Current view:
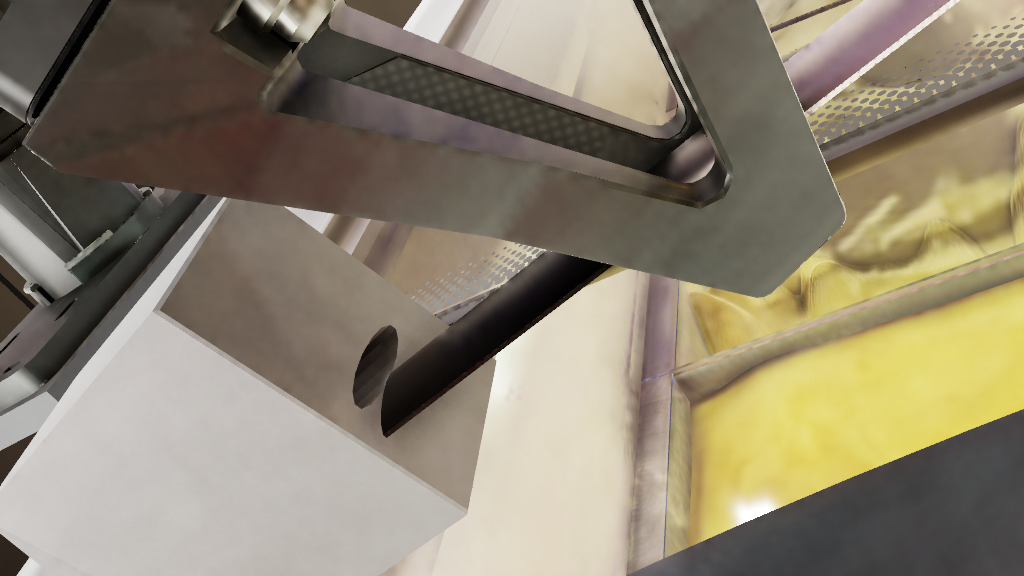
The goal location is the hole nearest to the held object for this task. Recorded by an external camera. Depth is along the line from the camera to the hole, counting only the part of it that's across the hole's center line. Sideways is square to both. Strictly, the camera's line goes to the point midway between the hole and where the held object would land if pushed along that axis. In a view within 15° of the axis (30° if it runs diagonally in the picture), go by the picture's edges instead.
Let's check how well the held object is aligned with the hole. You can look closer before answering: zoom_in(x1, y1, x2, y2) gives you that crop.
zoom_in(340, 96, 820, 576)
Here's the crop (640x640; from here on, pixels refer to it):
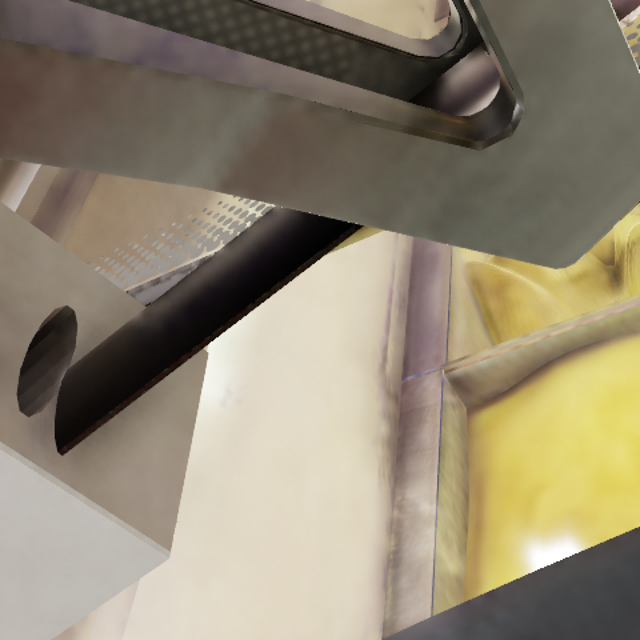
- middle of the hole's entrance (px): (48, 358)
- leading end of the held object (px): (67, 408)
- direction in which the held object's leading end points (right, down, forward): [-0.76, 0.59, 0.27]
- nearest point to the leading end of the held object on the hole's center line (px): (72, 337)
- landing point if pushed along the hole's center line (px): (42, 429)

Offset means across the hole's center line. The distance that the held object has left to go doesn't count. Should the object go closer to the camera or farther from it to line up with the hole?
Farther

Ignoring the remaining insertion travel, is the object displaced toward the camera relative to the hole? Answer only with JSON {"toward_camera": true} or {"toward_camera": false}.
{"toward_camera": true}

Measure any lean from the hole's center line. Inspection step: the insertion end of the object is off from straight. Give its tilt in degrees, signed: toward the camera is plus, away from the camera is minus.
16°

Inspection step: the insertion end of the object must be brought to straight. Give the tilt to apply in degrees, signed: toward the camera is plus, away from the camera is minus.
-16°
